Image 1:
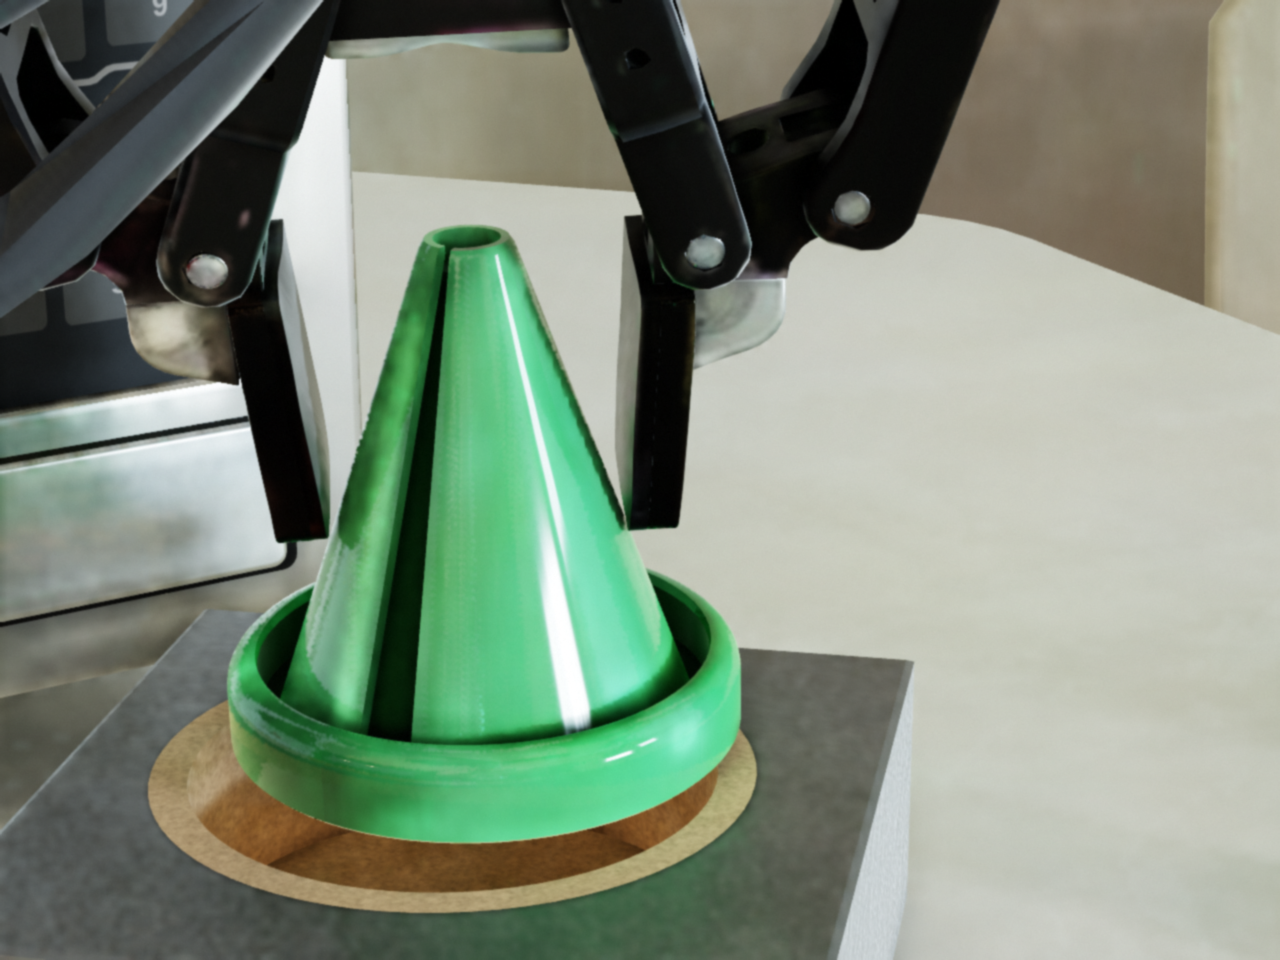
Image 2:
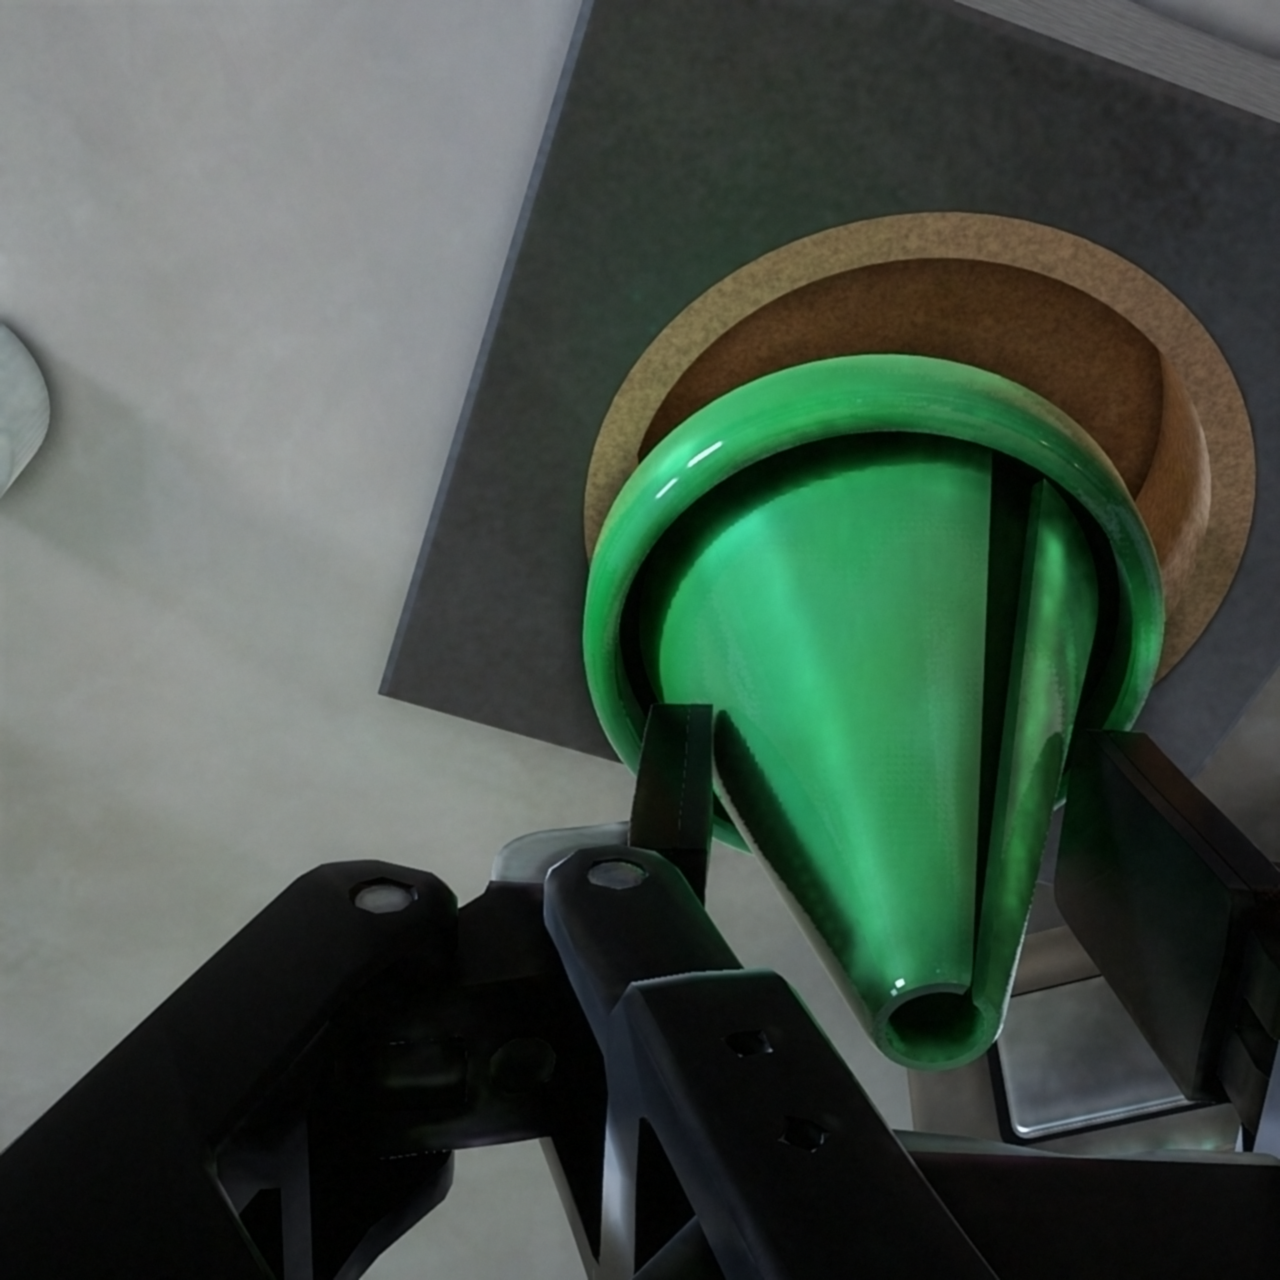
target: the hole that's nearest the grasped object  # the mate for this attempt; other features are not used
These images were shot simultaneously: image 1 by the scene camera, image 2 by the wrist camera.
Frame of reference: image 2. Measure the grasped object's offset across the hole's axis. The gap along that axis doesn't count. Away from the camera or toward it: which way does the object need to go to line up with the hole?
toward

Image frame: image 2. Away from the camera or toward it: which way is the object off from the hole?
away

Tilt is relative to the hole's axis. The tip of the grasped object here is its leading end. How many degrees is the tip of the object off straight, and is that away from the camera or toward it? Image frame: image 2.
2.4°, away from the camera

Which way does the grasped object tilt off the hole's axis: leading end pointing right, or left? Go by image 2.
left

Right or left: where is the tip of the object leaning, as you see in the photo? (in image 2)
left
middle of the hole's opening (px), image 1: (454, 767)
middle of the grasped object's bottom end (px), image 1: (487, 718)
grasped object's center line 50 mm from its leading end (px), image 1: (472, 376)
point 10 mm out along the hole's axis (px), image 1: (452, 699)
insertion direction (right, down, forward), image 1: [0.00, 0.94, 0.33]
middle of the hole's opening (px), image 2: (912, 532)
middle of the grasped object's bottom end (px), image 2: (863, 612)
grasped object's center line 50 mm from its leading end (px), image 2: (910, 882)
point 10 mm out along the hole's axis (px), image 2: (920, 577)
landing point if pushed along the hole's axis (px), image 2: (862, 603)
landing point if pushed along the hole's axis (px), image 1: (487, 732)
